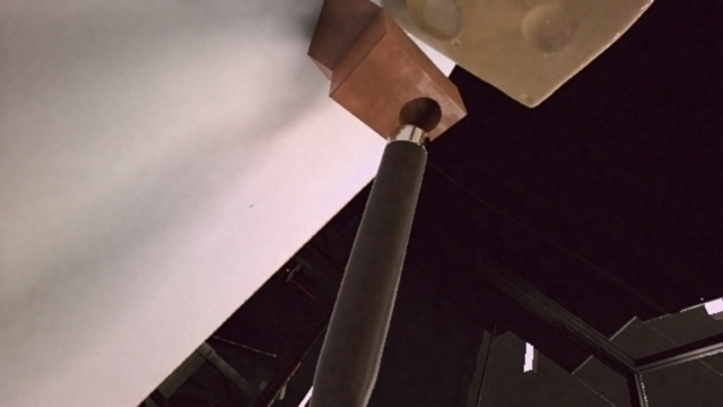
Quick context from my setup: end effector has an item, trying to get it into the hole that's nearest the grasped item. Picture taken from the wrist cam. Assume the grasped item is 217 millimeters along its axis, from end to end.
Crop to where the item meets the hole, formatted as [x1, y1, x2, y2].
[280, 90, 500, 310]
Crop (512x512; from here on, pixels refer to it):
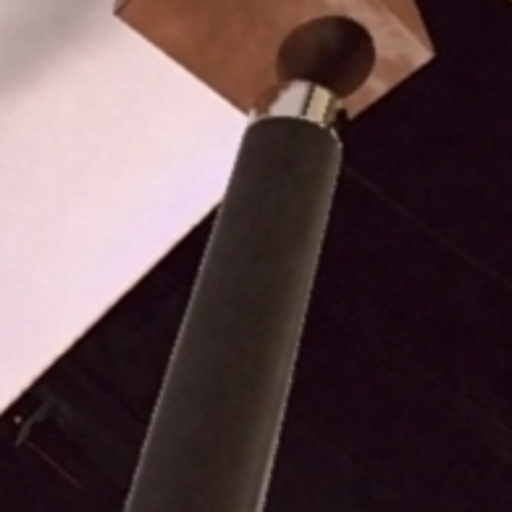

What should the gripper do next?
Swing the item's back end 18.2 deg to the right and 9.4 deg toward the viewer, pivoting on its leading end. Move the item 6 mm to the right and 3 mm away from the viewer. Then push it straight in.
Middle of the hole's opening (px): [324, 62]
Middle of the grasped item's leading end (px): [302, 109]
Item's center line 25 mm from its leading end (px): [274, 220]
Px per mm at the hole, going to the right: 5.0
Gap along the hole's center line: 17 mm
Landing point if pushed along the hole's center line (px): [294, 58]
